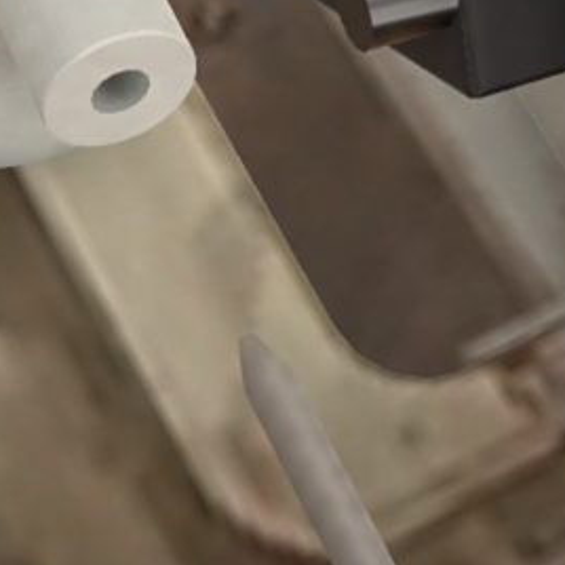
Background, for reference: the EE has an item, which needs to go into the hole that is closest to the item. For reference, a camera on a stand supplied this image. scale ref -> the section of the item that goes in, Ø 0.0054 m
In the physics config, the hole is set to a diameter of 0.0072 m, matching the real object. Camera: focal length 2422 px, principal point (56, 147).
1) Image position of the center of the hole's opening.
(120, 91)
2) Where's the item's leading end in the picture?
(244, 335)
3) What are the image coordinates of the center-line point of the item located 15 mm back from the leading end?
(306, 455)
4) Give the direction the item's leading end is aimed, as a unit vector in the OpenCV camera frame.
[-0.36, -0.75, 0.55]
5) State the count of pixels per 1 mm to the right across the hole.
8.9
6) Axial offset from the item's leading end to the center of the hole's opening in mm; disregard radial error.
37 mm
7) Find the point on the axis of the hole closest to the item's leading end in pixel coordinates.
(248, 351)
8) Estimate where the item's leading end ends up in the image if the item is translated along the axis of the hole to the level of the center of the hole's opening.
(115, 73)
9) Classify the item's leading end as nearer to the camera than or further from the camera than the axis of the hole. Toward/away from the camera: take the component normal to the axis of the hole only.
nearer
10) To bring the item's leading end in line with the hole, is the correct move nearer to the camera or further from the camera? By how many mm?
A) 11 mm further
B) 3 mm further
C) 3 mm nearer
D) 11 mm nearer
B
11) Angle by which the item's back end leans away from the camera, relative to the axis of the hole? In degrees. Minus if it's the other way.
1
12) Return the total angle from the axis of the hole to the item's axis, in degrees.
2 degrees
